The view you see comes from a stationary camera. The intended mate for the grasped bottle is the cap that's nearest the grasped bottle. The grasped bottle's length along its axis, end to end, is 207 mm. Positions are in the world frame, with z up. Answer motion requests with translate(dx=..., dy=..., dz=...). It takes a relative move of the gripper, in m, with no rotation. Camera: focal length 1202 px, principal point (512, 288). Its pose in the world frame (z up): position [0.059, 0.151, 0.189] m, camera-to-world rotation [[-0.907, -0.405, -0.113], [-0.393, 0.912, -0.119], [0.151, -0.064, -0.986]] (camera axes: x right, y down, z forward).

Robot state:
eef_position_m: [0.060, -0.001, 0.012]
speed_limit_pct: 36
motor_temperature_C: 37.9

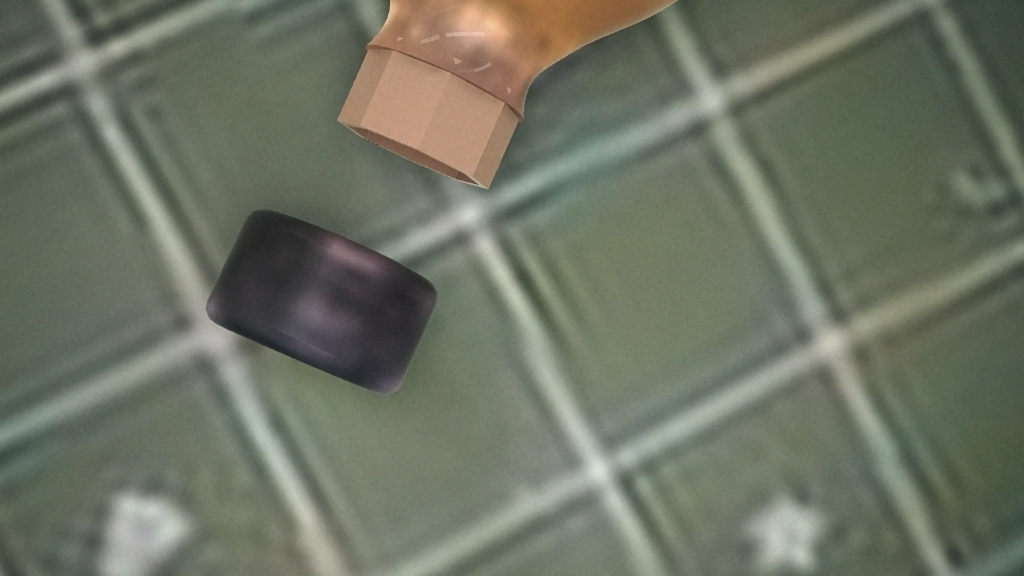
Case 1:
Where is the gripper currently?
[0.060, -0.001, 0.012]
